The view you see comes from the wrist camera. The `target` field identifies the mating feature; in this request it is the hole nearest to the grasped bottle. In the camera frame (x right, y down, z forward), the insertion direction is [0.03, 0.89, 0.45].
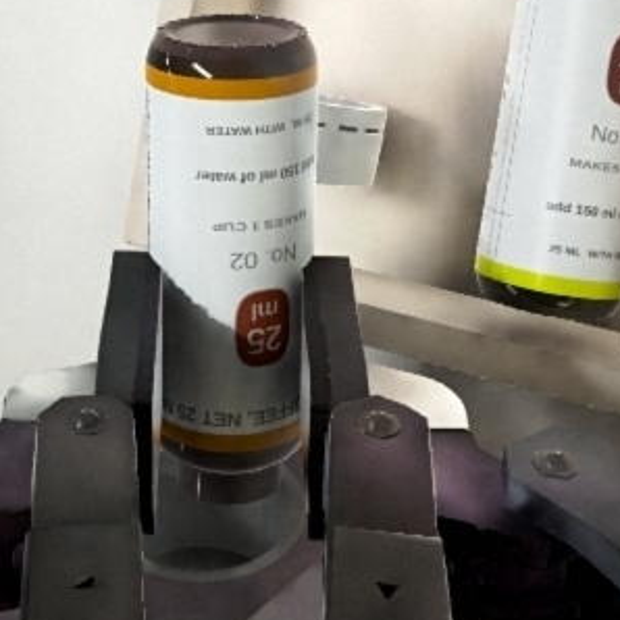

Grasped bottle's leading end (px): (228, 476)
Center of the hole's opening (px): (200, 504)
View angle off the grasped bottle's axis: 59°
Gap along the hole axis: 0.0041 m
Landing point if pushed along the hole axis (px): (228, 497)
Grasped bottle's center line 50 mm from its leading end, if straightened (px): (228, 189)
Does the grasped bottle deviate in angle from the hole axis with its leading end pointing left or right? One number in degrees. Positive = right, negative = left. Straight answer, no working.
-1
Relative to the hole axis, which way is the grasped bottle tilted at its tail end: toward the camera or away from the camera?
Away
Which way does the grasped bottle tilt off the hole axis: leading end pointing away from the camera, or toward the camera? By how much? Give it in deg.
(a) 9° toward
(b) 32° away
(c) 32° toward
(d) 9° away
a
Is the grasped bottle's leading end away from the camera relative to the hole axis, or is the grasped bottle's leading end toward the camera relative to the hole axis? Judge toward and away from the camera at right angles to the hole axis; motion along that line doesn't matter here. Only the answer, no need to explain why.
Away
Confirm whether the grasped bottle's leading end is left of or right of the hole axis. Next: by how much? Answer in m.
Right, 0.0044 m
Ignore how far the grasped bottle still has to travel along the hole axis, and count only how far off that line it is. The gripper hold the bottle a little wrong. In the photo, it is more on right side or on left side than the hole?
Right side
